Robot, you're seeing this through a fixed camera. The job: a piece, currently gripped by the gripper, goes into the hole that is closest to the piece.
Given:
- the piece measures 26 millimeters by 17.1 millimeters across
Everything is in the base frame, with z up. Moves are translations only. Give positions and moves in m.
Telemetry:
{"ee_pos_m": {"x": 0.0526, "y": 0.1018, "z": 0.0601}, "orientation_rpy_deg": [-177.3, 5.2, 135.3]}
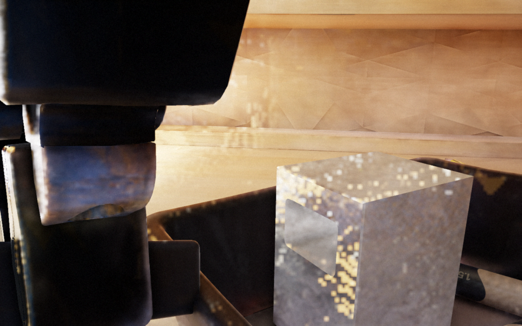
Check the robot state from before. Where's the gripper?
{"x": 0.0526, "y": 0.1018, "z": 0.0601}
